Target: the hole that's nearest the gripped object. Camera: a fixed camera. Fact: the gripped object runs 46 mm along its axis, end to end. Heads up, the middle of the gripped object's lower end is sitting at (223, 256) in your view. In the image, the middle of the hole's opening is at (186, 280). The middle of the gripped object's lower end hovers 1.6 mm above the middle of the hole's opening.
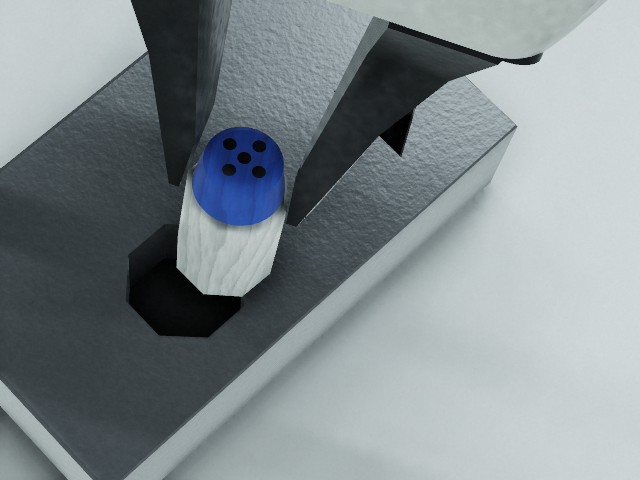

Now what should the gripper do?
Swing the gripped object's back end 3° to the left and 8° nearer to the camera, pivoting on its leading end. Shift the gripped object 8.3 mm to the left and 6.1 mm nearer to the camera. Then guide it straight in.
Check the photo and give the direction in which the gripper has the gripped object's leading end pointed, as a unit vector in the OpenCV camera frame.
[-0.15, 0.47, 0.87]
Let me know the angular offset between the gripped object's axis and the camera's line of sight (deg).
28°
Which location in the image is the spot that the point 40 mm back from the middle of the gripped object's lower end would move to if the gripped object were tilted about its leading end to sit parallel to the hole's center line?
(230, 194)
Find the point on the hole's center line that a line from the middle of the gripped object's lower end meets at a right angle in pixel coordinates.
(186, 278)
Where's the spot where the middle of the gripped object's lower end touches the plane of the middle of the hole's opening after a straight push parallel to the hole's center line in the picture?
(223, 258)
